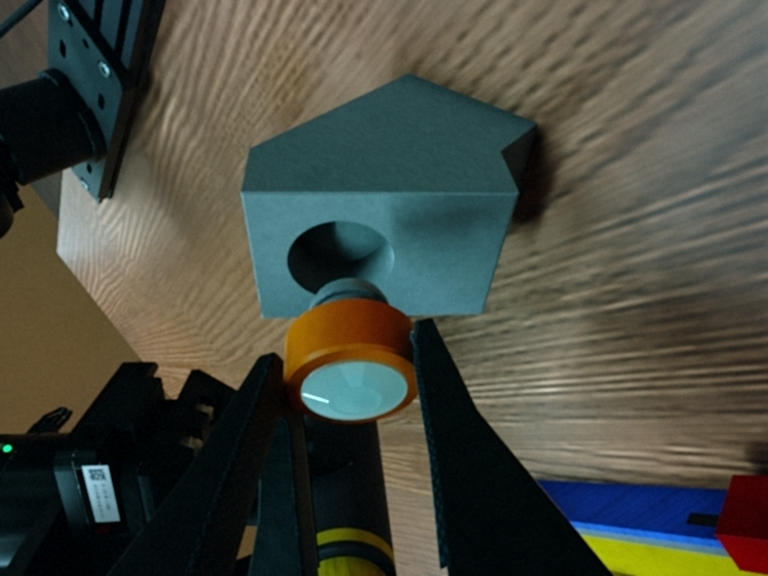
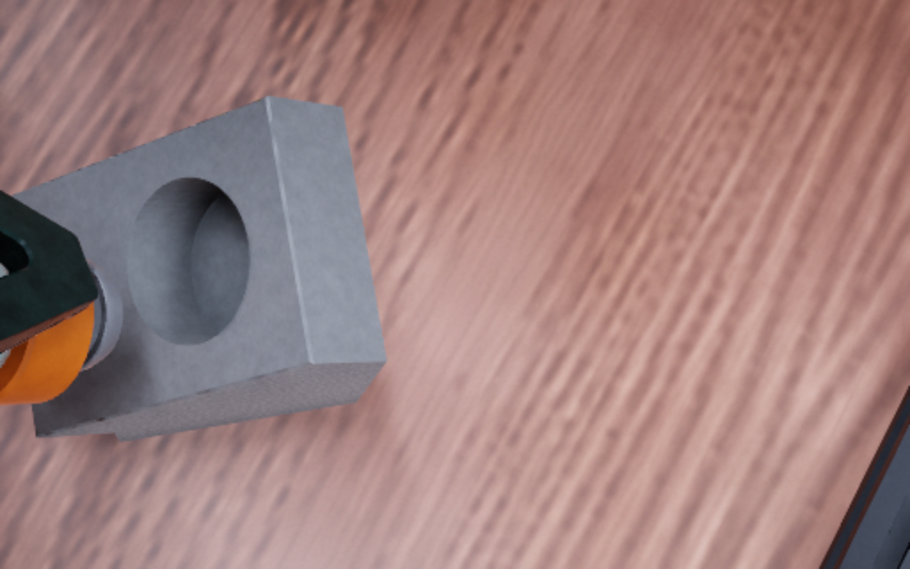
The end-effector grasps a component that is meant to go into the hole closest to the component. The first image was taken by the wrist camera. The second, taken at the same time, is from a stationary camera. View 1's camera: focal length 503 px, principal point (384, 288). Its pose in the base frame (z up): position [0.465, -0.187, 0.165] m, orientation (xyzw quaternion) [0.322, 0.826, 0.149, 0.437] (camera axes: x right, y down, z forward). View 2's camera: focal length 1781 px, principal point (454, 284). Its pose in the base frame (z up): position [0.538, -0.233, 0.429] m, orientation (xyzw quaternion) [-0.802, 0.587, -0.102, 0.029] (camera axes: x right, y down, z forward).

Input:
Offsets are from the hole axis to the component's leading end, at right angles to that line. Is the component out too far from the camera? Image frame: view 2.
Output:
No
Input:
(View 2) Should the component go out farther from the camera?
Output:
Yes
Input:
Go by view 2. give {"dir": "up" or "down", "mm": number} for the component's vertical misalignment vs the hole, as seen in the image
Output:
{"dir": "down", "mm": 10.4}
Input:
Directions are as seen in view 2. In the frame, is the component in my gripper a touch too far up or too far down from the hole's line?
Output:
down
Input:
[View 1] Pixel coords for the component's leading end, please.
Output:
(349, 301)
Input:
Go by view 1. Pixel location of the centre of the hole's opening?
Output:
(340, 262)
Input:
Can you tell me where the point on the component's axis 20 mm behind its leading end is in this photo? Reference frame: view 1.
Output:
(353, 364)
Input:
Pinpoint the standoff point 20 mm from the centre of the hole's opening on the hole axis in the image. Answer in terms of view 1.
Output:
(342, 310)
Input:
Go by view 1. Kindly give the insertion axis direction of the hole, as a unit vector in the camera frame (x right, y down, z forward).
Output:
[-0.08, -0.71, 0.69]
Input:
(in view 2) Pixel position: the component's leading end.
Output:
(90, 314)
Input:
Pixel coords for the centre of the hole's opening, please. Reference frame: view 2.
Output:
(186, 261)
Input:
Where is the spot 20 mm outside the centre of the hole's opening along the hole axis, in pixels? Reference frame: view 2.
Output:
(112, 258)
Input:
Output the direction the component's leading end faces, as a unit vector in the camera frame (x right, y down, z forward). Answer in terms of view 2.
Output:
[0.59, 0.02, 0.81]
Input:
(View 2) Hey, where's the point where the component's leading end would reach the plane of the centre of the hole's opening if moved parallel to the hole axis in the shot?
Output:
(188, 314)
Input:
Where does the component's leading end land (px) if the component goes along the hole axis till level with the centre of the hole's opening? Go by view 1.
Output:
(346, 237)
